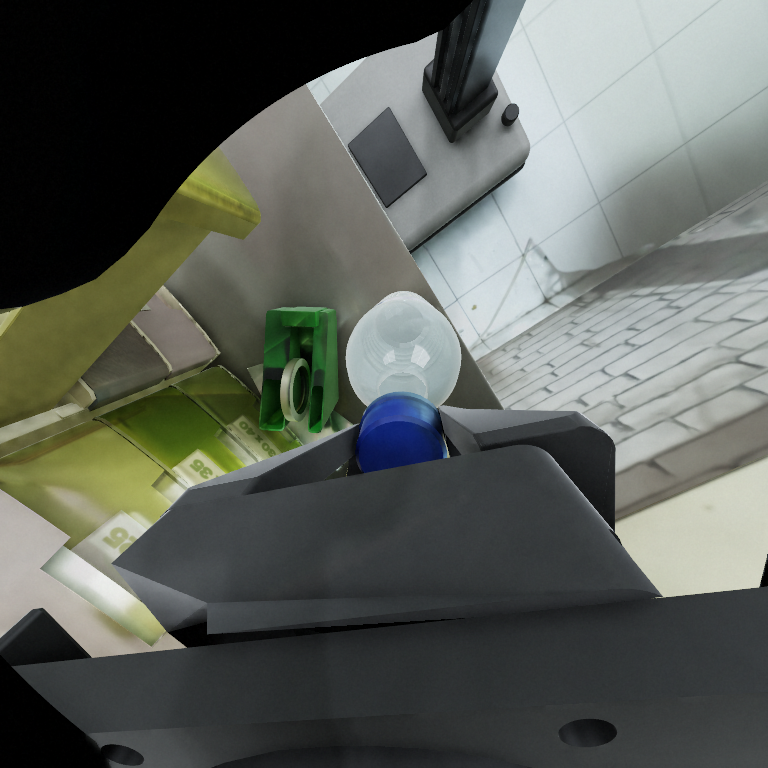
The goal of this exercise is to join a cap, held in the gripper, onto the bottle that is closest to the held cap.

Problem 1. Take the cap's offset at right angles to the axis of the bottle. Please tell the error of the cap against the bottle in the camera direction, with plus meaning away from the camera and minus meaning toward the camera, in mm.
+3.1 mm

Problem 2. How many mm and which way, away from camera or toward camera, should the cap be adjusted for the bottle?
3.1 mm toward the camera.
